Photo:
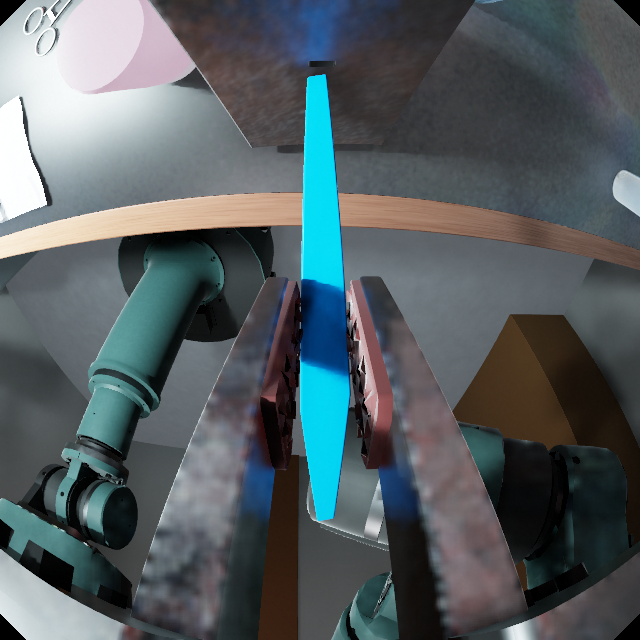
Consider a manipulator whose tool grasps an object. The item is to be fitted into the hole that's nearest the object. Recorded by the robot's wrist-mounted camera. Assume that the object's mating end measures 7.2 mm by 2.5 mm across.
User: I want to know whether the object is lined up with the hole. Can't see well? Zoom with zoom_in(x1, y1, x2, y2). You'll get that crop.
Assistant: zoom_in(260, 20, 390, 150)
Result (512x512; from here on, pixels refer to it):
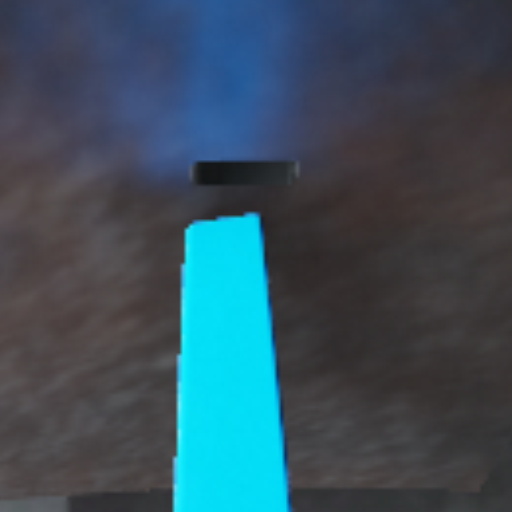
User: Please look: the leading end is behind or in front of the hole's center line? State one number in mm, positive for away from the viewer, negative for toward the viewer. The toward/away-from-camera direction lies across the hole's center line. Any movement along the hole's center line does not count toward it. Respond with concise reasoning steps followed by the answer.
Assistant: Leading end at (225, 223), hole at (244, 172)
Gap along the axis ≈ 3.4 mm
Pushed straight in, it lands at (224, 192)
Its miss has a component of 18.7 px away from the viewer
Scale that way ≈ 6.54 px/mm
Offset = 18.7 / 6.54 = 2.9 mm
=> 2.9
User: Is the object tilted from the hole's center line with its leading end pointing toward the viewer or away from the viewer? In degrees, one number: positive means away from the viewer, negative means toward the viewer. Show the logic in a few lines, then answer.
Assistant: Leading end at (225, 223)
20 mm back along its center line: (230, 410)
If it were straight, that would be at (230, 431)
The difference has a component of 17.3 px toward the viewer
At about 5.16 px/mm, that's 17.3 / 5.16 = 3.4 mm
Its tail end leans asin(3.4 / 20) = 10° that way, so its leading end points away from the viewer
=> 10
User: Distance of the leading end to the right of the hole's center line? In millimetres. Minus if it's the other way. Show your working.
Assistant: Leading end at (225, 223), hole at (244, 172)
Gap along the axis ≈ 3.4 mm
Pushed straight in, it lands at (224, 192)
Its miss has a component of 20.5 px to the left
Scale that way ≈ 12.67 px/mm
Offset = 20.5 / 12.67 = 1.6 mm
=> -1.6
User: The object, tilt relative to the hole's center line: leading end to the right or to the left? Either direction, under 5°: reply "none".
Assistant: none
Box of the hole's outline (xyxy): [190, 160, 298, 185]
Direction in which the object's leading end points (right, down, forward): [-0.02, -1.00, -0.06]
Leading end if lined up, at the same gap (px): (245, 204)
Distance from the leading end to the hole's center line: 3.3 mm
